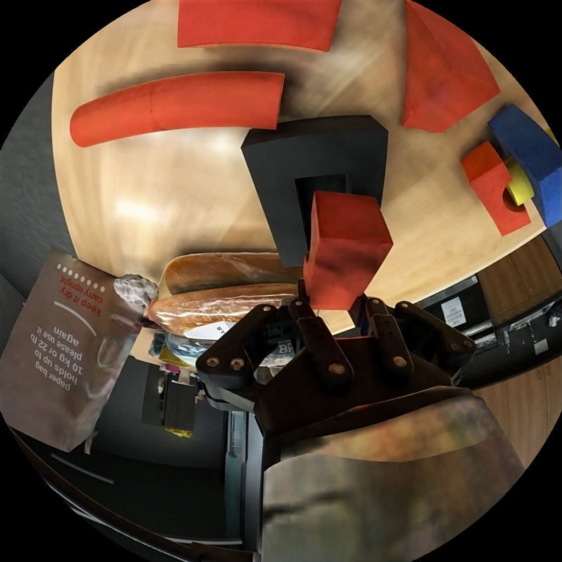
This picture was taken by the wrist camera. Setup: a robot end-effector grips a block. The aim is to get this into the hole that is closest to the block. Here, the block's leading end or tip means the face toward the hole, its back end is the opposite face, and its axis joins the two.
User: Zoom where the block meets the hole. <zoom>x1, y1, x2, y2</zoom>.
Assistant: <zoom>210, 130, 430, 350</zoom>
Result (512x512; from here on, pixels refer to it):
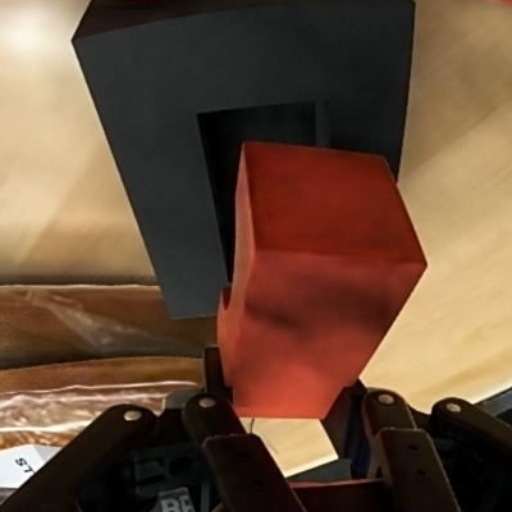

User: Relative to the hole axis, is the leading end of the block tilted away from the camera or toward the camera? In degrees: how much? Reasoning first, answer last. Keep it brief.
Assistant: Leading end at (289, 249)
30 mm back along its center line: (301, 332)
If it were straight, that would be at (302, 333)
The difference has a component of 0.9 px toward the camera
At about 2.07 px/mm, that's 0.9 / 2.07 = 0.4 mm
Its back end leans asin(0.4 / 30) = 1° that way, so its leading end points away from the camera
Answer: 1° away

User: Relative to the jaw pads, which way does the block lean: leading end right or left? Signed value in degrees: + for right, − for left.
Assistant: 2

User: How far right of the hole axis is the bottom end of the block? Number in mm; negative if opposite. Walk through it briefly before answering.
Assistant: Leading end at (289, 249), hole at (272, 204)
Gap along the axis ≈ 20.6 mm
Pushed straight in, it lands at (280, 203)
Its miss has a component of 8.7 px right
Scale that way ≈ 3.07 px/mm
Offset = 8.7 / 3.07 = 2.8 mm
Answer: 2.8

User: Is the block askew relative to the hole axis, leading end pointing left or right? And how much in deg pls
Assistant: 1° right

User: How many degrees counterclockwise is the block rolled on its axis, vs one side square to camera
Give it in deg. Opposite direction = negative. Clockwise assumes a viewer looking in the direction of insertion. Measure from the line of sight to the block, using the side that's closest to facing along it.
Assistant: -17

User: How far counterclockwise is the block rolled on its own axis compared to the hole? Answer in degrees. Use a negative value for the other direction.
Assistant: -12

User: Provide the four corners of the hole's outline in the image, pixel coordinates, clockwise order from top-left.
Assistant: (195, 113), (330, 100), (324, 273), (228, 282)

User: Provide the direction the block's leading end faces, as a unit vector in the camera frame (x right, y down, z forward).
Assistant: [0.04, -0.85, 0.53]

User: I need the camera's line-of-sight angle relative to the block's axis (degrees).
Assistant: 47

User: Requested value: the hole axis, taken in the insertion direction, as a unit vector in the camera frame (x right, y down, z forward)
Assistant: [0.03, -0.85, 0.52]

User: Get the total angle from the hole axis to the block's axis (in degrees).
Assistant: 1
